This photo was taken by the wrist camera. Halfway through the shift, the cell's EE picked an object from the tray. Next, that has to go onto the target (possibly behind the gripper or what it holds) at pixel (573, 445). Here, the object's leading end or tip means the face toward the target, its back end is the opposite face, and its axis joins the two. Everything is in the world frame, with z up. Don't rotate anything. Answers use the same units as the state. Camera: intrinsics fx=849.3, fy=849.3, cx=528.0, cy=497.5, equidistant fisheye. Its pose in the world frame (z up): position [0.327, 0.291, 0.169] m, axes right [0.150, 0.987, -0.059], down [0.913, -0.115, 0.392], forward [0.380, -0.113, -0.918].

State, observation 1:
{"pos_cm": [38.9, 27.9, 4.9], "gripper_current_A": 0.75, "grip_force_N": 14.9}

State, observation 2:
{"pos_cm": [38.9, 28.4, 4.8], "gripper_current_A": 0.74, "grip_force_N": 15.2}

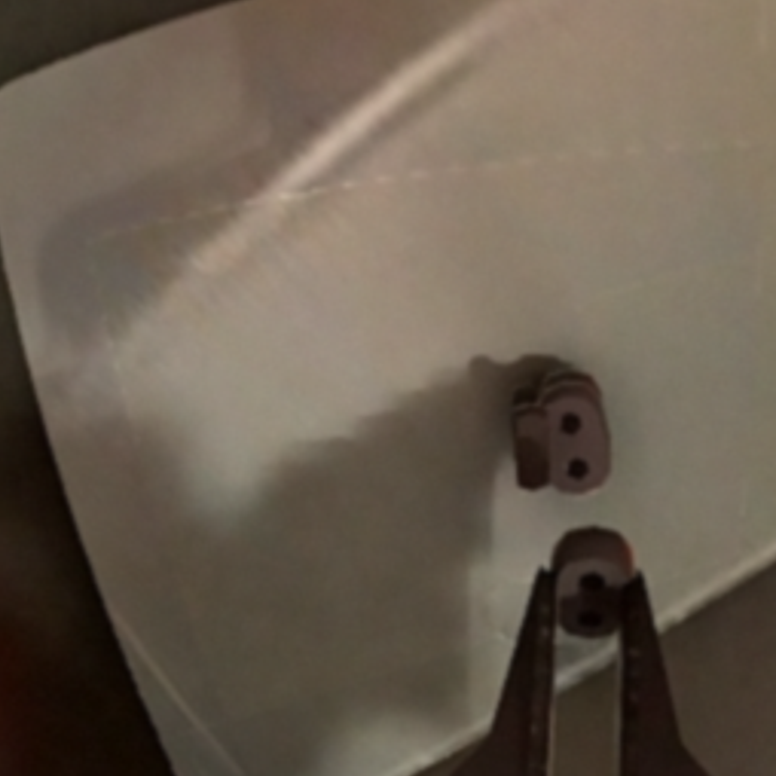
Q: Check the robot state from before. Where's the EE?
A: [38.9, 28.4, 4.8]
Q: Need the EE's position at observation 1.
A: [38.9, 27.9, 4.9]
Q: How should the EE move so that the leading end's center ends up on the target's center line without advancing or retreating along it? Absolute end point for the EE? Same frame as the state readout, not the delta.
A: [37.7, 28.2, 4.8]
